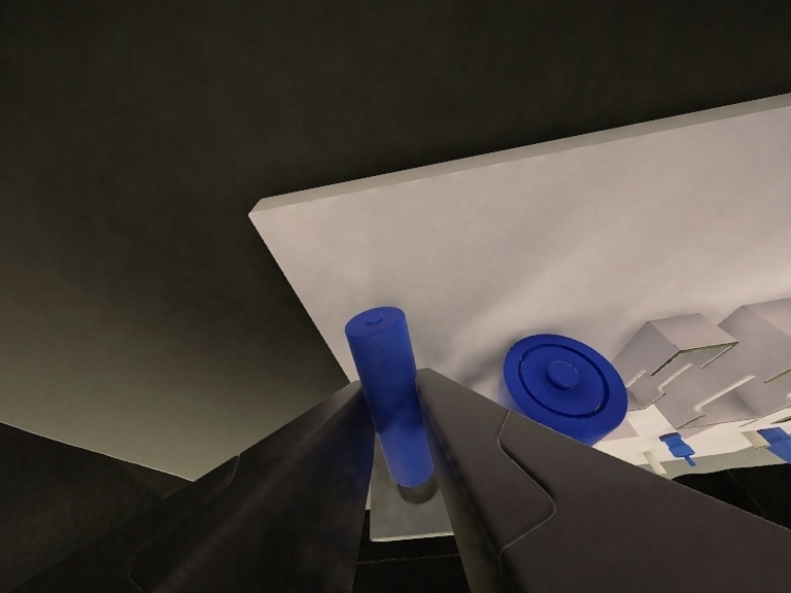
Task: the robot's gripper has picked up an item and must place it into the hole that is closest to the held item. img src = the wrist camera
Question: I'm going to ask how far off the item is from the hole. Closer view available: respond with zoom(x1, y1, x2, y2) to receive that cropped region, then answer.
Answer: zoom(300, 290, 550, 540)
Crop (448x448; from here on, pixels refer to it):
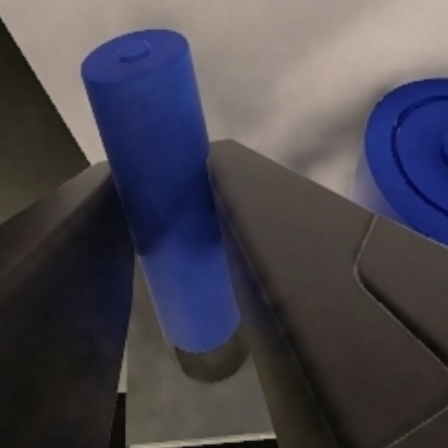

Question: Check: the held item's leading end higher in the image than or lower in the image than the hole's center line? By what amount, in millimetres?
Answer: 0.1 mm higher

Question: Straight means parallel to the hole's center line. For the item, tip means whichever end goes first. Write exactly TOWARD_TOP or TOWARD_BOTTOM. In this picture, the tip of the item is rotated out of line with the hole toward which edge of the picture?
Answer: TOWARD_BOTTOM

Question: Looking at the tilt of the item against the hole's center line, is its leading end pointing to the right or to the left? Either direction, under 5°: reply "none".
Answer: none
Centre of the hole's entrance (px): (207, 322)
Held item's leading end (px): (200, 308)
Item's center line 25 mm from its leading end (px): (171, 197)
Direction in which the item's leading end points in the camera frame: [0.20, 0.91, 0.36]

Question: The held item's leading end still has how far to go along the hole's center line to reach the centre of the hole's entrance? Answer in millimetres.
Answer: Hard to tell when looking along the axis: roughly 4 to 15 mm. A side view would help.
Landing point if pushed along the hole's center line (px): (207, 321)
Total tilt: 22.4°
